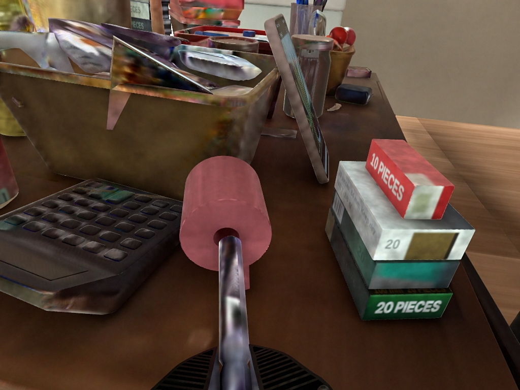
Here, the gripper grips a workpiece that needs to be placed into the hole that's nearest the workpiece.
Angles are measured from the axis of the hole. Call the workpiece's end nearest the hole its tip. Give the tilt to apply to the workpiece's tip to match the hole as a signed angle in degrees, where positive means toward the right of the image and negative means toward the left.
-2°
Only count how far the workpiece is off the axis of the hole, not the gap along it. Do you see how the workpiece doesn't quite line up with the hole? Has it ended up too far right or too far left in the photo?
It's ended up too far right.
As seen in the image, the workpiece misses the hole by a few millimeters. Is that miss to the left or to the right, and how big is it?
To the right, 2.0 mm
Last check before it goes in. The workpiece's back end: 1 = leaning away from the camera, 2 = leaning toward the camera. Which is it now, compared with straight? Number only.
1
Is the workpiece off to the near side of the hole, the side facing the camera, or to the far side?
near
